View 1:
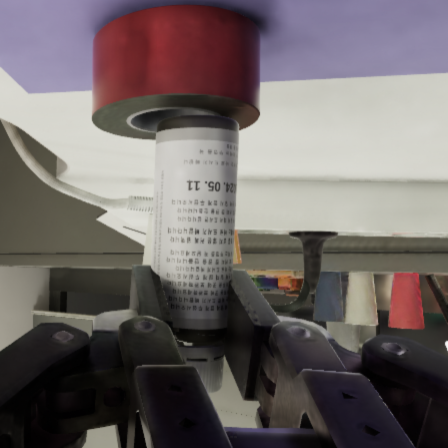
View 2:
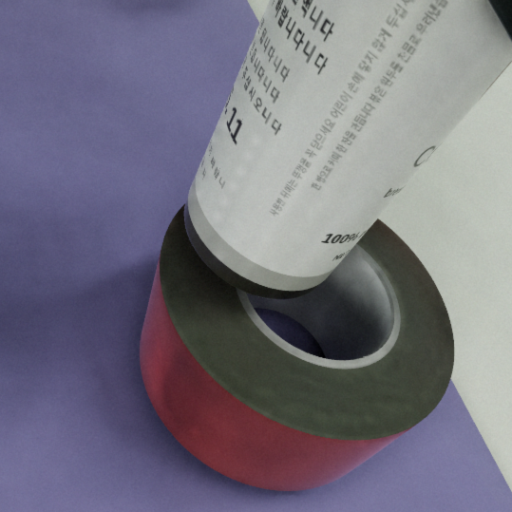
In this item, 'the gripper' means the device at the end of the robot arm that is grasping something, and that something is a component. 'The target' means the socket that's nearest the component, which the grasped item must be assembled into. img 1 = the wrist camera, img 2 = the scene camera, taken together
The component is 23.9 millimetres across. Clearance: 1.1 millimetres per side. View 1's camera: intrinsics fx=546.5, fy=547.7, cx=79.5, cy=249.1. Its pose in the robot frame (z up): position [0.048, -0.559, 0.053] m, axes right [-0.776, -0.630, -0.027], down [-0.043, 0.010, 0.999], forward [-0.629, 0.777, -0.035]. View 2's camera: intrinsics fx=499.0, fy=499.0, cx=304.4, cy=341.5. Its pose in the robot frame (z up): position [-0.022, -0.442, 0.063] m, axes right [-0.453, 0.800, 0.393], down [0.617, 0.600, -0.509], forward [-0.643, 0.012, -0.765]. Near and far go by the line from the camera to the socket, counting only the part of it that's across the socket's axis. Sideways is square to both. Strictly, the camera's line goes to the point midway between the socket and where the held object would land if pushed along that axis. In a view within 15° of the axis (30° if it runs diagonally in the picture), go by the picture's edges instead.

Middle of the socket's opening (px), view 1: (173, 121)
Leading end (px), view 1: (197, 121)
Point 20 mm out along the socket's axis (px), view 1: (172, 184)
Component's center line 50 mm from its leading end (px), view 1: (189, 291)
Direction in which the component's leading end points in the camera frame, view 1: [0.03, -1.00, -0.05]
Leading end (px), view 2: (256, 240)
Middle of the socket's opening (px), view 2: (322, 287)
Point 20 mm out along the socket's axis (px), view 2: (385, 198)
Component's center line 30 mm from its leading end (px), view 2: (365, 65)
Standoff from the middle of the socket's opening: 3 mm
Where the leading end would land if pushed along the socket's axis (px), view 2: (250, 253)
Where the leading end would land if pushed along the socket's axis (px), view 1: (197, 111)
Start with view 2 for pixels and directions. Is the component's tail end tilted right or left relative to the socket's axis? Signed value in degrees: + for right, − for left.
4
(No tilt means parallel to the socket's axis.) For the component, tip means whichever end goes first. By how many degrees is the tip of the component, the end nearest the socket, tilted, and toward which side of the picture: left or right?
4° to the left
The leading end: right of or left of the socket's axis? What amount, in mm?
Left, 13 mm
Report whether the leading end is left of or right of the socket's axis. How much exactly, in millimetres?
Left, 13 mm
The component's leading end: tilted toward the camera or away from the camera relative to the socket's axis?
Toward
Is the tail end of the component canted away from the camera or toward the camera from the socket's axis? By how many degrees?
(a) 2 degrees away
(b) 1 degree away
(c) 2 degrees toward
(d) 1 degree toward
a
